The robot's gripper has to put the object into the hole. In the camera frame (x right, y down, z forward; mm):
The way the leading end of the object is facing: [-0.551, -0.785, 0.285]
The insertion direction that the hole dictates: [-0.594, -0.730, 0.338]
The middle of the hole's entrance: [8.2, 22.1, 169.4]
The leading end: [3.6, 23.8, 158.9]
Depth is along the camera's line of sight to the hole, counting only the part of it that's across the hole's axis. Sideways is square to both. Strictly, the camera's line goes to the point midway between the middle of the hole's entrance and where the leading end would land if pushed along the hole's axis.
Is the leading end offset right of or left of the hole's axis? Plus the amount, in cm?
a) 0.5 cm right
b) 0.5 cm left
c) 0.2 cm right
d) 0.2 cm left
b
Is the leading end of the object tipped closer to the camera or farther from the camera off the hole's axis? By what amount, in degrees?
Closer, 3 deg
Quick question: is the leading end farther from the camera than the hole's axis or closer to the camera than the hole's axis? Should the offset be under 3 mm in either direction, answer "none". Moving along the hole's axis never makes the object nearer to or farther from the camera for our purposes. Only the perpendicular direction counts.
Closer
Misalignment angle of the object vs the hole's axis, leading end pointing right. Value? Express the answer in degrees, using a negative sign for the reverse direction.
4
